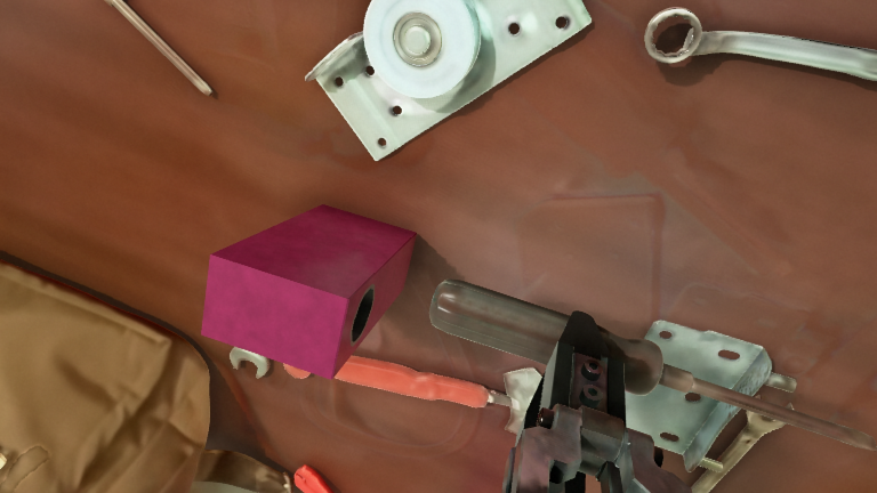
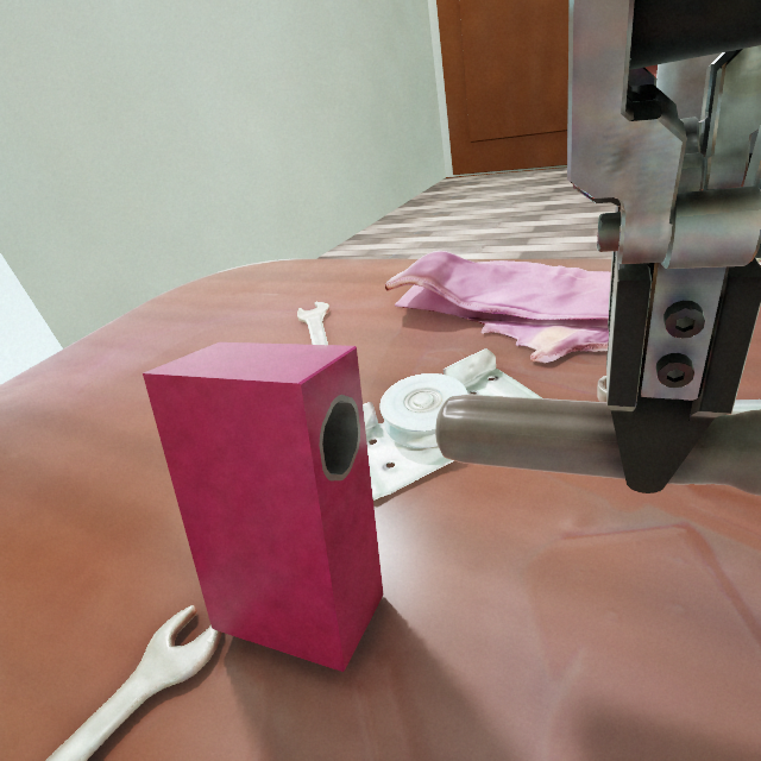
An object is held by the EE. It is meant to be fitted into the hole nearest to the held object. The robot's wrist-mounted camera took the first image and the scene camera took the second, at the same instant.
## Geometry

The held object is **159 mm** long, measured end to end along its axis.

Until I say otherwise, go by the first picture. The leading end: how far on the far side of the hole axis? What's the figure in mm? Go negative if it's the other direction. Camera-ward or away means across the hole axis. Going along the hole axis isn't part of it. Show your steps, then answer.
The first picture: leading end at [433, 299], hole at [363, 314]
The second picture: leading end at [440, 427], hole at [341, 437]
Let g be the gap along the axis, d the offset away from the first picture's camera, and s the offset downward in the first picture
s ≈ -13.9 mm
In the first picture it looks 23.3 mm out along the axis: 0.98 g + 0.22 d + 0.01 s = 23.3
In the second picture it looks -6.4 mm across the axis (down is positive): 1.0 d + 0.06 s = -6.4
Solving: g = 25.2 mm, d = -5.6 mm
=> -5.6
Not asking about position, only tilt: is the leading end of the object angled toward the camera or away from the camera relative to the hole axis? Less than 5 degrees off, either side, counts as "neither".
neither
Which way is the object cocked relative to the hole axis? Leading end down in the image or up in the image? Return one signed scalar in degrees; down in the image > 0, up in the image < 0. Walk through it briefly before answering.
Leading end at [433, 299]
50 mm back along its center line: [562, 341]
If it were straight, that would be at [562, 340]
The difference has a component of 1.3 px down in the image
At about 2.73 px/mm, that's 1.3 / 2.73 = 0.5 mm
Its back end leans asin(0.5 / 50) = 1° that way, so its leading end points up in the image
=> -1
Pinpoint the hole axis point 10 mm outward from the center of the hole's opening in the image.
[386, 322]
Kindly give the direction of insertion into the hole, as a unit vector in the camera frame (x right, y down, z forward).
[-0.95, -0.29, 0.12]
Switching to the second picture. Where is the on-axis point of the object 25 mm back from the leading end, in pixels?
[527, 434]
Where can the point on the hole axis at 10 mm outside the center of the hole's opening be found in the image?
[373, 441]
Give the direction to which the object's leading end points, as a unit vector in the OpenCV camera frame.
[-0.92, -0.04, 0.40]
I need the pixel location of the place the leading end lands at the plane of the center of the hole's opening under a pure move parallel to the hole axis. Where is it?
[363, 419]
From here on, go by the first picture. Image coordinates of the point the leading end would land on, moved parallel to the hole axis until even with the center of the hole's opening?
[371, 279]
